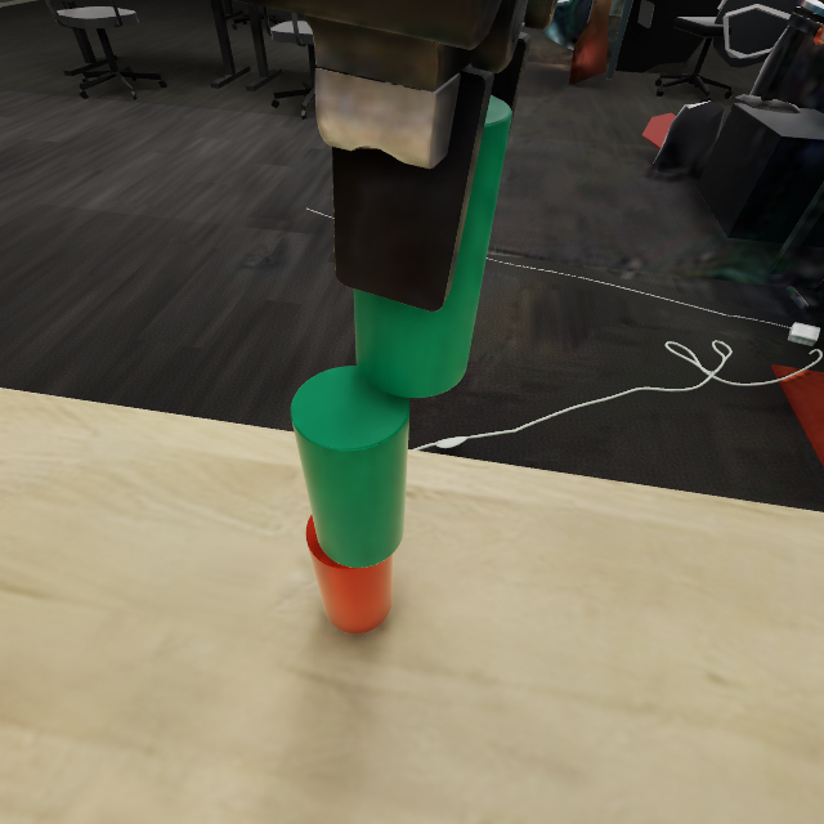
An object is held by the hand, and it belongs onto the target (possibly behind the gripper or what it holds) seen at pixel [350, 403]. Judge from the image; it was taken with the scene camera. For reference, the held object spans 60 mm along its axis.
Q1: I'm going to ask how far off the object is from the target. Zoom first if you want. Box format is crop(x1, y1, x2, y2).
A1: crop(220, 130, 630, 540)
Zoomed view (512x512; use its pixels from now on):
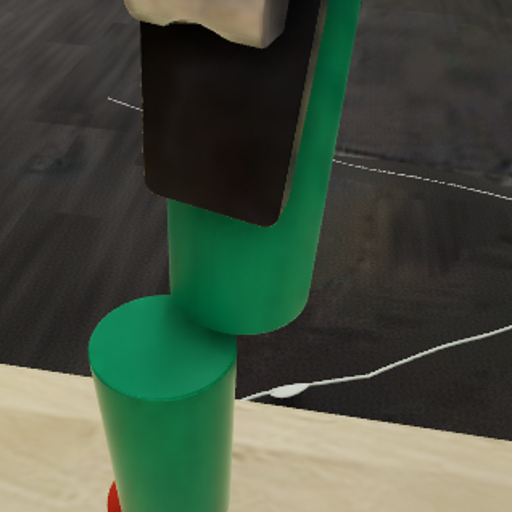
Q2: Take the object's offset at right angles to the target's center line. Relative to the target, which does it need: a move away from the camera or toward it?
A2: toward
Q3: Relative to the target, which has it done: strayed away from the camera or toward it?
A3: away
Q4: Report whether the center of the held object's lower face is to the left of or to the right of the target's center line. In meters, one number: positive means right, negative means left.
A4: 0.0159
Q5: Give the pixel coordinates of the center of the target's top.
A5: [163, 342]
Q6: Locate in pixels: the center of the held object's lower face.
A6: [239, 288]
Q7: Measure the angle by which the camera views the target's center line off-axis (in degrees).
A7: 45
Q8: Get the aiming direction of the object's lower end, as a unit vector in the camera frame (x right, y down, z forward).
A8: [-0.06, 0.69, 0.72]
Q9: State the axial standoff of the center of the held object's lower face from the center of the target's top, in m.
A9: 0.0019
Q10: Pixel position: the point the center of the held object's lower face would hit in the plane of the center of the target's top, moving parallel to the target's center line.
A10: [239, 295]
